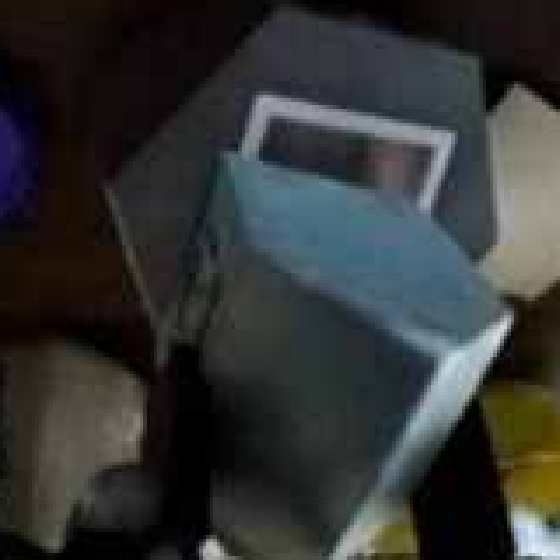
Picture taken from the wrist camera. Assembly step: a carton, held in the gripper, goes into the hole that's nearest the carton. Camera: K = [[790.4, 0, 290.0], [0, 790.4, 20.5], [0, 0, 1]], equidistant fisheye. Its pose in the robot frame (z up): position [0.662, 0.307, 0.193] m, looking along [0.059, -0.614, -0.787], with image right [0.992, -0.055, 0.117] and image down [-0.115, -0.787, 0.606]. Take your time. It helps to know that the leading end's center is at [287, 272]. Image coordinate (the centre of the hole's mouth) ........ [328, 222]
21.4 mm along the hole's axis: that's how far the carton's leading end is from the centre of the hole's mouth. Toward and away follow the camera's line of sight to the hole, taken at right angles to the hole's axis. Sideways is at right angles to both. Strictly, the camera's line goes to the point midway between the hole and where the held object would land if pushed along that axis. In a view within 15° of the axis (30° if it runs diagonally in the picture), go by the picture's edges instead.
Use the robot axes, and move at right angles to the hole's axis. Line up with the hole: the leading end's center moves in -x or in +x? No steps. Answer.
+x
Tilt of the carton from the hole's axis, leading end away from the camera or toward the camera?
Away
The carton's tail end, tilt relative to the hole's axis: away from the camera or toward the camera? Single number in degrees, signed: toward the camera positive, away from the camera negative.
8
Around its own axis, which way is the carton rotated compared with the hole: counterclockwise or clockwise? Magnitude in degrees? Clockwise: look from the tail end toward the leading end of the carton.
Clockwise, 3°
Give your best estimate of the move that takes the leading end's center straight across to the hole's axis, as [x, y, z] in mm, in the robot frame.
[18.6, -3.7, -4.0]
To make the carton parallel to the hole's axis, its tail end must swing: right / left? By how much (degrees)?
Right, 7°
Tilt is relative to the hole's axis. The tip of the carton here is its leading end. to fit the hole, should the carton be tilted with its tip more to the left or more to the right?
left
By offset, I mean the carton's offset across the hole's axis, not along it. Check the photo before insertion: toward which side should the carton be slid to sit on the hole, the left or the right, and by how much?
The right, 16.1 mm
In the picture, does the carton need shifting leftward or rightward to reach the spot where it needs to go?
It needs shifting rightward.
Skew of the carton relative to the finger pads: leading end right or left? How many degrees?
Right, 1°
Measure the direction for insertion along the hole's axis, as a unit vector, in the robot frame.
[-0.27, -0.40, -0.88]
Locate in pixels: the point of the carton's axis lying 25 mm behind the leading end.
[307, 326]
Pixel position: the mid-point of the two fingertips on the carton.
[314, 385]
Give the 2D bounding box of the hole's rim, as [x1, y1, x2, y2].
[213, 113, 437, 311]
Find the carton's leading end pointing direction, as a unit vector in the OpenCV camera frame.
[-0.17, -0.16, 0.97]
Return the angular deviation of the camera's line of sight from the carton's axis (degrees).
29°
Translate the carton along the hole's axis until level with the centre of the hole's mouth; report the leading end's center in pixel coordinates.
[259, 234]
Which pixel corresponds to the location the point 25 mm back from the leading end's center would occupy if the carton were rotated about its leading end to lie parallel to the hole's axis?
[328, 326]
